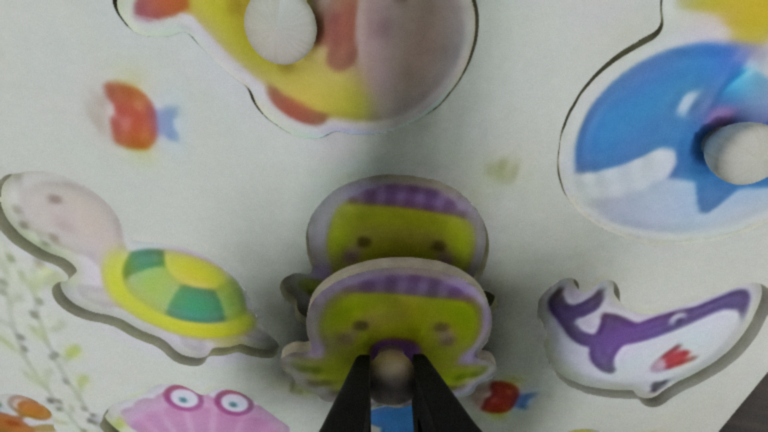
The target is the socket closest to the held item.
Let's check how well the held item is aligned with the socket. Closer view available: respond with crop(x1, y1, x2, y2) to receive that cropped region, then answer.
crop(150, 2, 580, 432)
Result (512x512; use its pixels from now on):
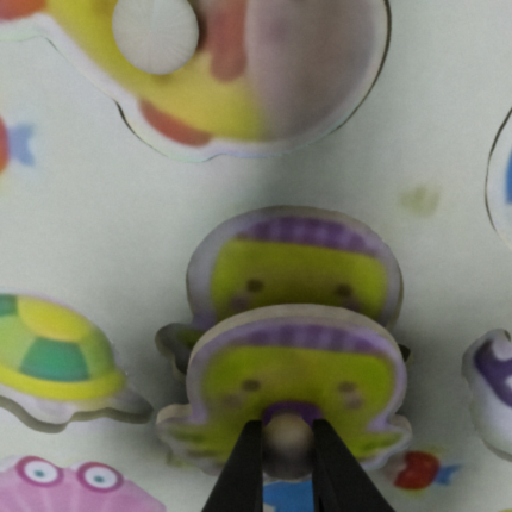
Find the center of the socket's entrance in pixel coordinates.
[289, 330]
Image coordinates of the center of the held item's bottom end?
[289, 405]
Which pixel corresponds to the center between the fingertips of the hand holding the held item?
[286, 440]
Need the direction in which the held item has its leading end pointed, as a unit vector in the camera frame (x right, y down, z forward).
[-0.03, -0.57, 0.82]
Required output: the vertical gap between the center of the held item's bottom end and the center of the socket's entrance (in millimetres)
9.4
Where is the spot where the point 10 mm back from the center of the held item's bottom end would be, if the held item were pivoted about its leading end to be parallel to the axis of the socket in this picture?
[290, 440]
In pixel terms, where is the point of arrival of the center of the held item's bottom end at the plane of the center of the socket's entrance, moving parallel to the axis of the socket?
[288, 377]
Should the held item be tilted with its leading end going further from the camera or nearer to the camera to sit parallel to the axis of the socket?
further
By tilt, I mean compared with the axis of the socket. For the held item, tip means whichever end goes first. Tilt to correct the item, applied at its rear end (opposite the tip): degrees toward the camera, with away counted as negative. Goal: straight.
7°
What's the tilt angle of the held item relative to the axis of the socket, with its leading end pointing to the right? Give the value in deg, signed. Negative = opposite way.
-1
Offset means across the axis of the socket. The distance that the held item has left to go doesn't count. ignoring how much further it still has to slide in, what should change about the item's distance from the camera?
make it closer
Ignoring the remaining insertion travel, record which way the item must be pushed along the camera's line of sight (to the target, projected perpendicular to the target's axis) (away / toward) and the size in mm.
Toward, 14.0 mm
